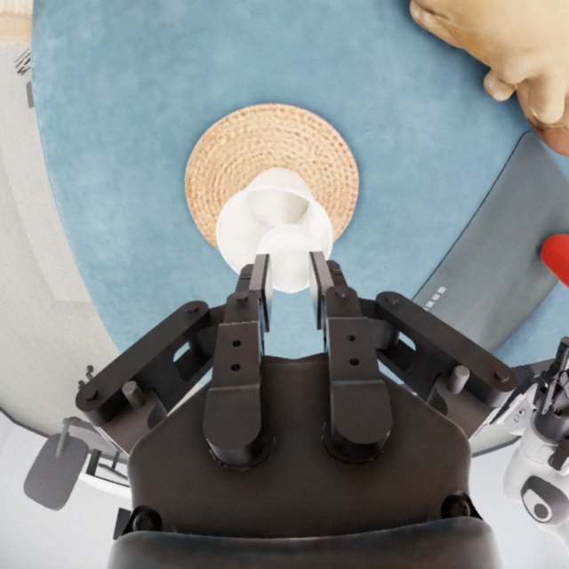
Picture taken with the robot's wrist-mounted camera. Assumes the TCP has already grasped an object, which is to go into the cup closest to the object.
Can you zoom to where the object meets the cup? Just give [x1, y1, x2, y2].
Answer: [140, 140, 390, 390]
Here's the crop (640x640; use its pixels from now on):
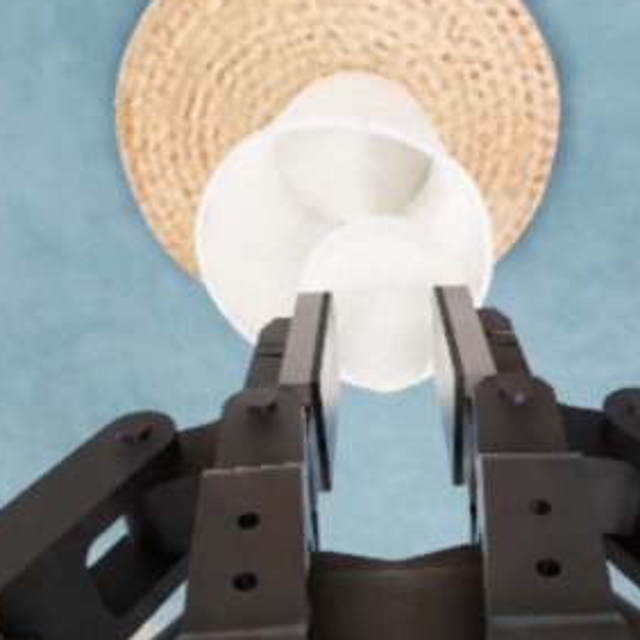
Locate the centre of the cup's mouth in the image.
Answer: (342, 261)
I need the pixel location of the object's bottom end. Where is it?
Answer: (382, 293)
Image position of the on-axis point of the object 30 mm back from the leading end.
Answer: (386, 356)
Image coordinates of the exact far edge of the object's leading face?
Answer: (380, 365)
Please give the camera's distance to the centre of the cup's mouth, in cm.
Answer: 17.4 cm
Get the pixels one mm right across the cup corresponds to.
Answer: 4.2
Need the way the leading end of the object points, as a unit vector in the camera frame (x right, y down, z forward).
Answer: [-0.01, -0.51, 0.86]
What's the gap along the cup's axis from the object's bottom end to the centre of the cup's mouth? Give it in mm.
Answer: 8.5 mm
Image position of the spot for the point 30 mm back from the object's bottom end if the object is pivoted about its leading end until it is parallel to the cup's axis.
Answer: (384, 370)
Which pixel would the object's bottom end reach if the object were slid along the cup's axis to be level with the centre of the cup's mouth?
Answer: (382, 275)
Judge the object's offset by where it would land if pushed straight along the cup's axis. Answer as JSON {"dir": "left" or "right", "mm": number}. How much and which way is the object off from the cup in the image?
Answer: {"dir": "right", "mm": 9.8}
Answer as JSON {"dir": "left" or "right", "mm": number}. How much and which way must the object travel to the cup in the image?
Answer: {"dir": "left", "mm": 9.8}
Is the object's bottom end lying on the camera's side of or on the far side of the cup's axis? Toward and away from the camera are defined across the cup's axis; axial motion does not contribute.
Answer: far side
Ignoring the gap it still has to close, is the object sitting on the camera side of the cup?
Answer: No
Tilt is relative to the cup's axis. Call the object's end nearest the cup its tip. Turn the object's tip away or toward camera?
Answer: toward
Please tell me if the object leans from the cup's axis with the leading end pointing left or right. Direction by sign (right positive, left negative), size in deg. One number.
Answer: 0
